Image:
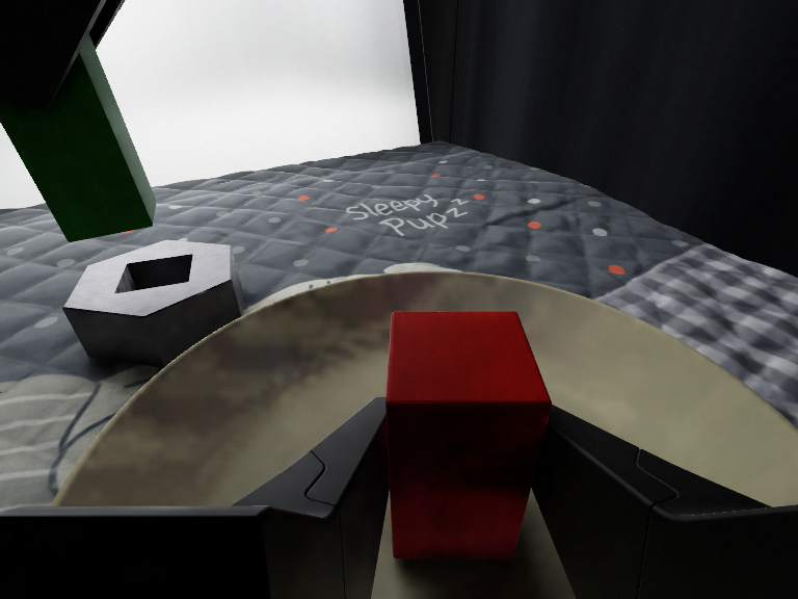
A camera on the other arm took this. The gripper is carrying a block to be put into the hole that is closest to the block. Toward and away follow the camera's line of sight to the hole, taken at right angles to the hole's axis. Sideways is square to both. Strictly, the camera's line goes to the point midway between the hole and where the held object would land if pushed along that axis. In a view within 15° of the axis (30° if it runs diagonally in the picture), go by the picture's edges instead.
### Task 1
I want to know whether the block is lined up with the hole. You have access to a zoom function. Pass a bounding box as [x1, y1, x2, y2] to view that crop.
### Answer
[0, 0, 390, 390]
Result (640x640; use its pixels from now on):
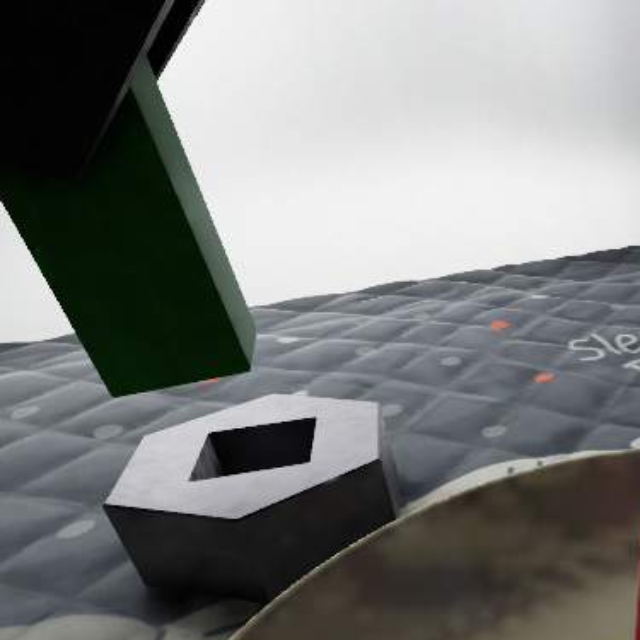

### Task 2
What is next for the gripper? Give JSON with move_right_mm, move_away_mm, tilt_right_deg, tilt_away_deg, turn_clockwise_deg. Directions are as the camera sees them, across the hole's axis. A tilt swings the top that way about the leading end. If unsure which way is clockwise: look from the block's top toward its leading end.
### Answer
{"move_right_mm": 7.0, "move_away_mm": 13.6, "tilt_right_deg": 3, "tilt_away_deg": 0, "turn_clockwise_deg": 3}

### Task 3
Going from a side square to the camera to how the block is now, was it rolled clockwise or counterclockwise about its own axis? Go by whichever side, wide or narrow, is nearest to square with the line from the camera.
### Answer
clockwise

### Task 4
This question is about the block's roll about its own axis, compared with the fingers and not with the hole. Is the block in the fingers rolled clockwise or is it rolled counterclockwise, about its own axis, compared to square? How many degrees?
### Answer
1 deg clockwise

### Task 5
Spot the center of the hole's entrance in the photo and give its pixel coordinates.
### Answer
(257, 446)

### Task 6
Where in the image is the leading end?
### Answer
(191, 362)

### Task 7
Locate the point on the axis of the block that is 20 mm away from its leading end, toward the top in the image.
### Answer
(152, 280)

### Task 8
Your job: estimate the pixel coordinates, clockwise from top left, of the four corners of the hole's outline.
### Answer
(208, 432), (317, 416), (310, 462), (187, 482)

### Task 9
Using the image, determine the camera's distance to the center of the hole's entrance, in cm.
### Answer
22.7 cm

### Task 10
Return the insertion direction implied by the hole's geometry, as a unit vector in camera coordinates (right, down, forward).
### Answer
[0.01, 0.84, 0.55]

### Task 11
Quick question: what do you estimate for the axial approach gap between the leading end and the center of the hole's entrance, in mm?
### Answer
31.7

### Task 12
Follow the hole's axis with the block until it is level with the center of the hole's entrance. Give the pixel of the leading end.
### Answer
(237, 475)

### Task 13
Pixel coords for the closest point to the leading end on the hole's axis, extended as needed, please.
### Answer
(217, 340)
